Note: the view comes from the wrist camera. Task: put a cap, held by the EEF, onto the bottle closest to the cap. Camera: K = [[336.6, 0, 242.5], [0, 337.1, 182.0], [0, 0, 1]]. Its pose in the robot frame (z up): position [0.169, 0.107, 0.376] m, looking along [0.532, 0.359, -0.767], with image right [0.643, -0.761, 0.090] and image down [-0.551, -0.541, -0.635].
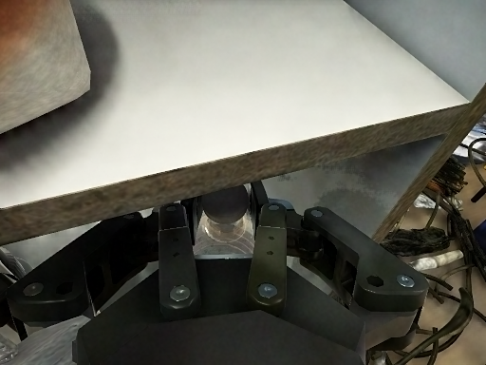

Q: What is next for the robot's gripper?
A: Tilt the cap's upper end 2.9° to the right and 14.0° further from the camera, pivoting on its bottom. Shift the cap 2.6 mm nearer to the camera. Then guide it straight on.

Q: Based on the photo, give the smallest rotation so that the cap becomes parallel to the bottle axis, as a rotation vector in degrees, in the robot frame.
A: [-6, 13, 0]

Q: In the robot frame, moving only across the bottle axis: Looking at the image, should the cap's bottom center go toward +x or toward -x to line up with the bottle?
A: -x

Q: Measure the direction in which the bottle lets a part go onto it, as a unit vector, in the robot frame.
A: [0.00, 0.00, -1.00]

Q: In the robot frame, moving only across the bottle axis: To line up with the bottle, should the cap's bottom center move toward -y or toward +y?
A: -y

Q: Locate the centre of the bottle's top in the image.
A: (226, 216)

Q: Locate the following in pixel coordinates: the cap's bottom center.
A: (225, 202)

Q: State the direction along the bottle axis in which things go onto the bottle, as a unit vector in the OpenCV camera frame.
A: [-0.09, 0.64, 0.77]

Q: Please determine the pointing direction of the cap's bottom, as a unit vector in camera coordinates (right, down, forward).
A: [-0.03, 0.43, 0.90]

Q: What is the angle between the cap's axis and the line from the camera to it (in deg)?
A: 22.3°

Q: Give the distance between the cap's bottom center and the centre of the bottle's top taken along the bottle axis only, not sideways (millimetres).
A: 9.6 mm

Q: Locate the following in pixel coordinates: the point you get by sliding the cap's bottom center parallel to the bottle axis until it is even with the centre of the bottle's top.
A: (224, 212)

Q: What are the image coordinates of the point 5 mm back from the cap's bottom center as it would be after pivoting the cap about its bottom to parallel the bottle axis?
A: (225, 197)
